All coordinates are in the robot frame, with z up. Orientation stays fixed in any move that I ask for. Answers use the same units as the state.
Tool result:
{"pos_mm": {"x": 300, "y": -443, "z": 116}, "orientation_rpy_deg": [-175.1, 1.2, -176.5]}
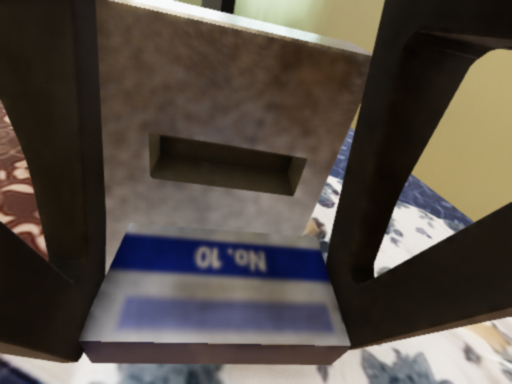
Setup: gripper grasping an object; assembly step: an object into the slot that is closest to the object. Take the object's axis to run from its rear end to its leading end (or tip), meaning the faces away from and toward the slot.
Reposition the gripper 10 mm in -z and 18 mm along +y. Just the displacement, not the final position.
{"x": 0, "y": 18, "z": -10}
